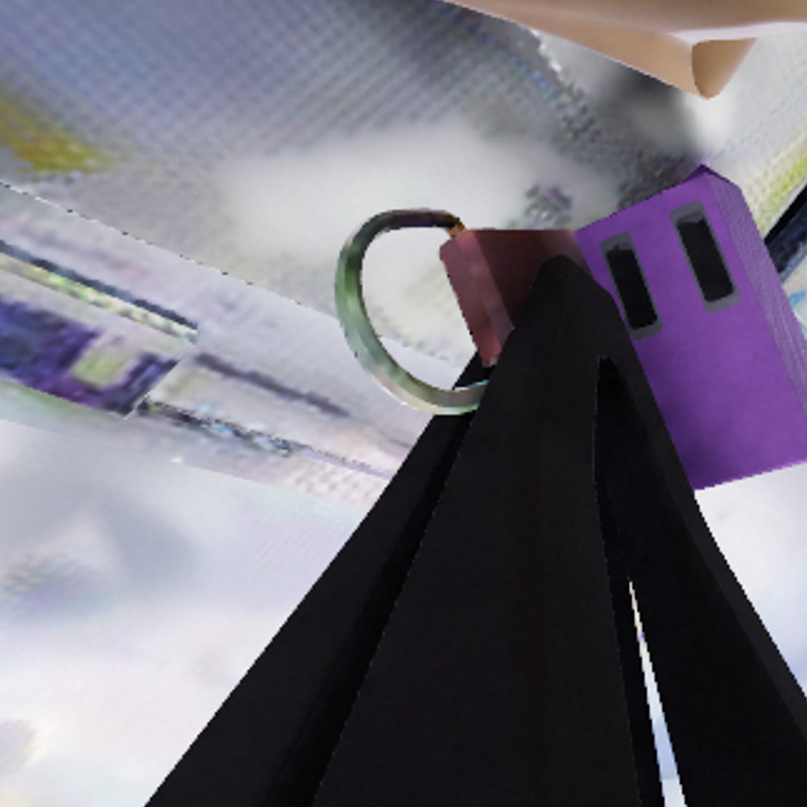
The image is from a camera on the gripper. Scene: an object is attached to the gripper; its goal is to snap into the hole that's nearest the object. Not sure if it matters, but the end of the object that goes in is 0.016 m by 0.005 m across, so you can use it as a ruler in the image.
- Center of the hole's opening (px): [630, 284]
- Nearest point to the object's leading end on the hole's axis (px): [581, 294]
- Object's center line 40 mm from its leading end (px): [399, 311]

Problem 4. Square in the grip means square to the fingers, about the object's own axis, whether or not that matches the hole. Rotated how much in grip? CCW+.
+7°

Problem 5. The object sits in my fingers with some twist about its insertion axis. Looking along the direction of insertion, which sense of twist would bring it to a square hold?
Clockwise
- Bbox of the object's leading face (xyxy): [549, 226, 614, 328]
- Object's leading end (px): [581, 276]

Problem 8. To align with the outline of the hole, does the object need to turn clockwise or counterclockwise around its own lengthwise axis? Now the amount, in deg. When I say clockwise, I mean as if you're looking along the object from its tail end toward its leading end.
Clockwise, 7°
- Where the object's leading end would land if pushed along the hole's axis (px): [629, 269]
